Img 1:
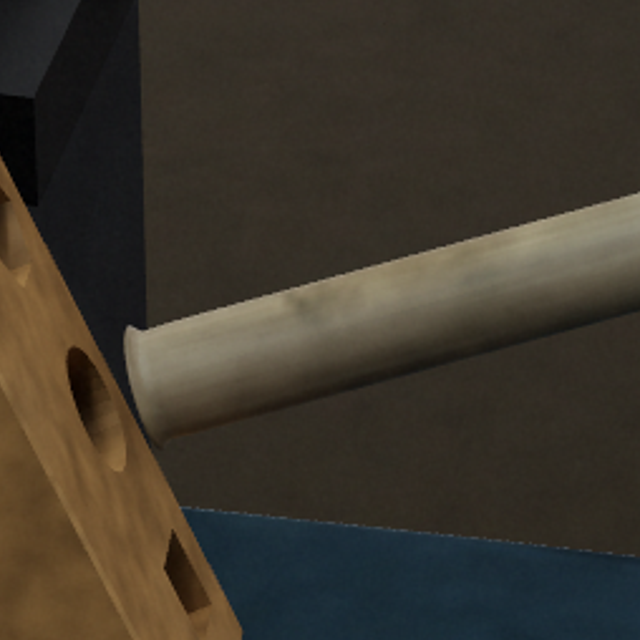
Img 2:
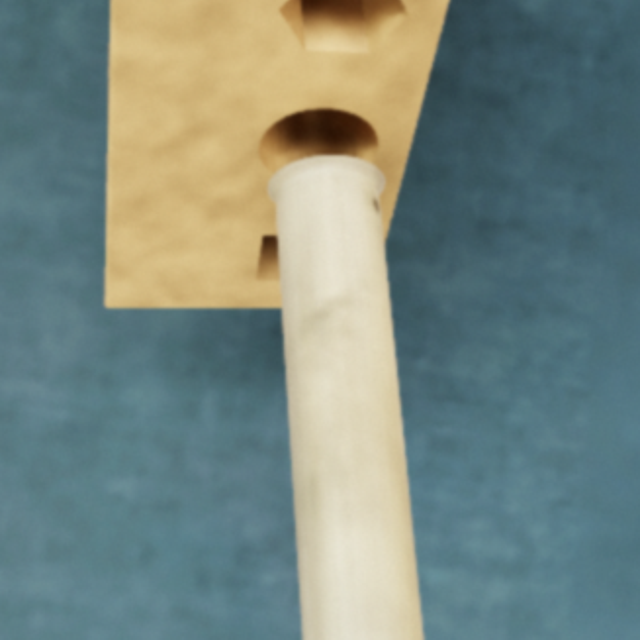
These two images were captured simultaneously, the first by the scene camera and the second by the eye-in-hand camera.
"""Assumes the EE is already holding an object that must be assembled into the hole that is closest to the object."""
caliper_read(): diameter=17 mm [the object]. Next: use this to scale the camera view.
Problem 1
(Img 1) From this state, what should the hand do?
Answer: Tilt the object's tail end 6° up in the image and 3° towards the camera, pivoting on its leading end. Move the object 0.6 mm towards the camera. Then push it straight in.
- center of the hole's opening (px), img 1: (96, 408)
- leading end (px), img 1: (145, 388)
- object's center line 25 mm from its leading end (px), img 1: (325, 339)
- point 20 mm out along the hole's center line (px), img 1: (233, 354)
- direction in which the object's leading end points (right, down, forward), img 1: [-0.95, 0.26, 0.18]
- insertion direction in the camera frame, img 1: [-0.90, 0.36, 0.22]
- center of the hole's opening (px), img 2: (318, 147)
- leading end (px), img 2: (326, 186)
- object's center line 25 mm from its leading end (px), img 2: (338, 342)
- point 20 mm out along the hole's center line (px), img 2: (329, 258)
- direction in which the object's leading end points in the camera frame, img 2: [-0.10, -0.85, 0.52]
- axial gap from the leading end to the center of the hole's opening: 7.1 mm
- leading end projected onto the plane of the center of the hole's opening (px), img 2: (322, 148)
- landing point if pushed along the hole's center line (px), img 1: (97, 407)
